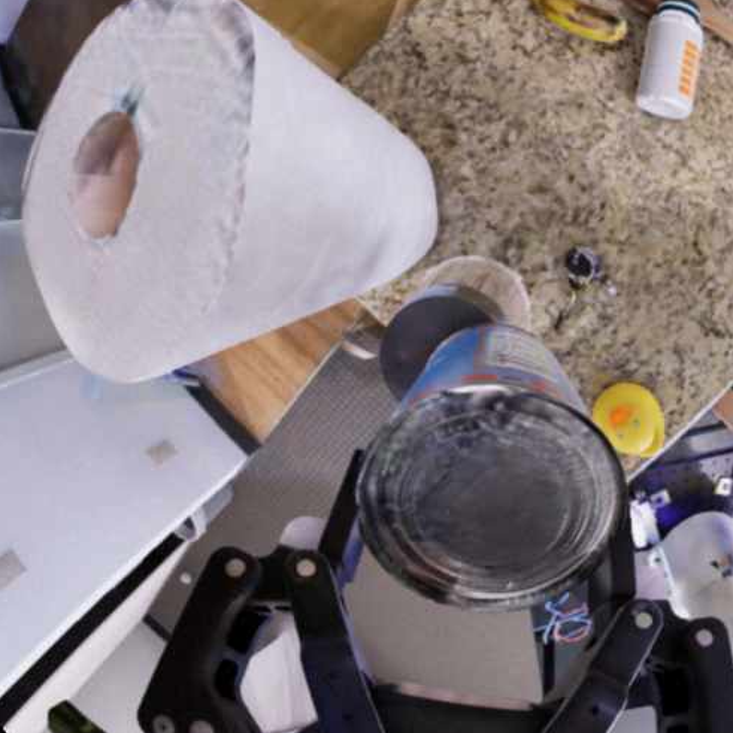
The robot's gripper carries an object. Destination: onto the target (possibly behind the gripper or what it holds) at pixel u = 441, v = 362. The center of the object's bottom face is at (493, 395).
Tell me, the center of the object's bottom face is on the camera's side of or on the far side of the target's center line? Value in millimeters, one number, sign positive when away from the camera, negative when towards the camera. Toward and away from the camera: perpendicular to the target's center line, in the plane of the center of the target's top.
2
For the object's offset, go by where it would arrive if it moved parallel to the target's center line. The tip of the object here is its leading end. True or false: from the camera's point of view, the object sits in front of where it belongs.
False
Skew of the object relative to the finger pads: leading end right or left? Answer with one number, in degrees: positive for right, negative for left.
-1
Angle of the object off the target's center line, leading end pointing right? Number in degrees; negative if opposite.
-2
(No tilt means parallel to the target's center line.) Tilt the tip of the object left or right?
Right
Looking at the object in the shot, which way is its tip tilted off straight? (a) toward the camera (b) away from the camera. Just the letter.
b
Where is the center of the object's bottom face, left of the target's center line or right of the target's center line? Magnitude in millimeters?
Right, 32 mm
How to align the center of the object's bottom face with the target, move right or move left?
Left
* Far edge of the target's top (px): (422, 418)
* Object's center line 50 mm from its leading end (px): (492, 432)
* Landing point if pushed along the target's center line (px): (495, 386)
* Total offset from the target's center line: 32 mm
